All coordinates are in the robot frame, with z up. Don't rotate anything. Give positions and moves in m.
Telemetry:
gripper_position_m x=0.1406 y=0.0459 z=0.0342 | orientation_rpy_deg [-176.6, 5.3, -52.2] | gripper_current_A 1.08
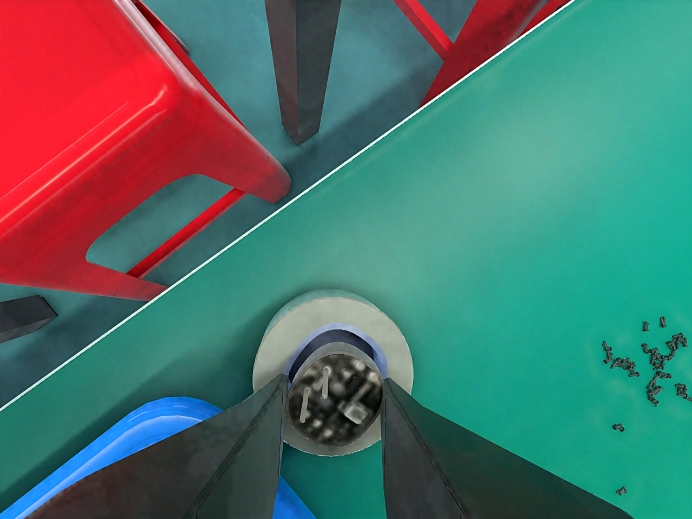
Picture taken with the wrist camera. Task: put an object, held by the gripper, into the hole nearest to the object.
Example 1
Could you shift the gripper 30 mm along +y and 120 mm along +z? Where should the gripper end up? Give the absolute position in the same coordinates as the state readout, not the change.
x=0.1406 y=0.0759 z=0.1542
